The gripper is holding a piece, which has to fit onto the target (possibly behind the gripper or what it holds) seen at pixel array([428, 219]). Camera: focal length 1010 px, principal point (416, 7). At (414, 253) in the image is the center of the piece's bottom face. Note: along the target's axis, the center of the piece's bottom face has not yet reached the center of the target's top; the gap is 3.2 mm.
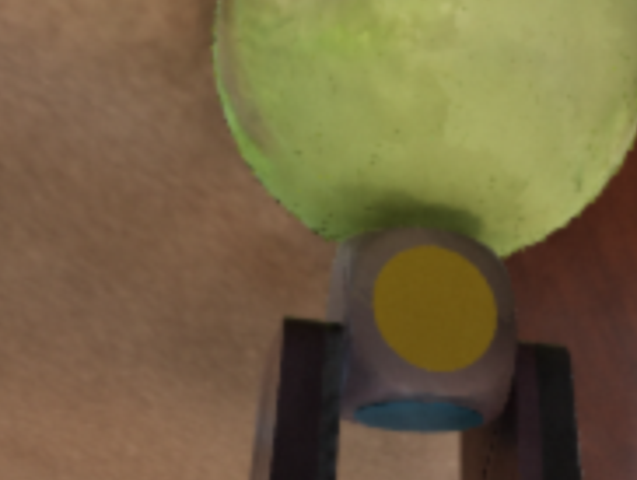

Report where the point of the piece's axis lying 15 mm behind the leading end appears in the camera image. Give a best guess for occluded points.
(411, 376)
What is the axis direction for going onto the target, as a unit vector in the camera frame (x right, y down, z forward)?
[0.02, -0.65, 0.76]
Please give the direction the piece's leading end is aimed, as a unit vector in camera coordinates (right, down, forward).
[0.02, -0.82, 0.57]
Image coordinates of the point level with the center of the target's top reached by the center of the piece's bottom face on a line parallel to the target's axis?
(414, 232)
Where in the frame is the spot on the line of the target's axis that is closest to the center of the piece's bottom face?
(428, 240)
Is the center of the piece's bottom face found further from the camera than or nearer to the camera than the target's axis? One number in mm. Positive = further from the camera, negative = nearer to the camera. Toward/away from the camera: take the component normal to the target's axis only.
2.7
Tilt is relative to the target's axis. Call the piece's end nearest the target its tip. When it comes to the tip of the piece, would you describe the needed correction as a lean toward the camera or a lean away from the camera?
Away
